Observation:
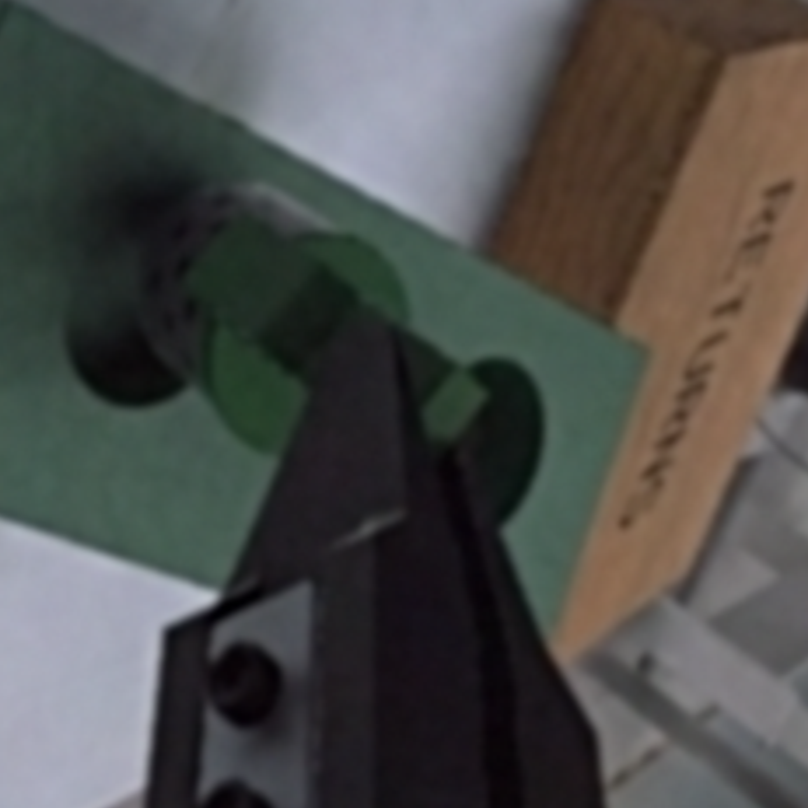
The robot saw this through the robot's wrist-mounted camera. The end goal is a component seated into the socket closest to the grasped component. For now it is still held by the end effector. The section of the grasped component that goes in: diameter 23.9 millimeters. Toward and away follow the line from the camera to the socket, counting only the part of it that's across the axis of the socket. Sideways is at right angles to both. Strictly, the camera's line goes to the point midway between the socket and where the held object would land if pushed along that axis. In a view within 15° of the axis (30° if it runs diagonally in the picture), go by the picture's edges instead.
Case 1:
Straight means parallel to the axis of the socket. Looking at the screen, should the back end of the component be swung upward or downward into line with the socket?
upward
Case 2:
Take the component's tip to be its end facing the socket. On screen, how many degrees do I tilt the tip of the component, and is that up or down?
8°, down
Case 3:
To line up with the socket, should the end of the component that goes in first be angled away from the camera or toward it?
toward
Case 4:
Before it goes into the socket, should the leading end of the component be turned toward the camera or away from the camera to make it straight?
toward
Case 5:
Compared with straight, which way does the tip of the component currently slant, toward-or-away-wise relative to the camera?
Away from the camera
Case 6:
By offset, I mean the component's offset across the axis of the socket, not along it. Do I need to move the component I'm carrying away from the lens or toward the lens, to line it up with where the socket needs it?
I need to move it toward the lens.
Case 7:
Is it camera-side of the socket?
No.
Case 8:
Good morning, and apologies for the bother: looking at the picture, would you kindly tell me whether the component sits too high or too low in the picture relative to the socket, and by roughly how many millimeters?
Too high, by 6.4 mm
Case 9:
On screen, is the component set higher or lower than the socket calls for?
higher
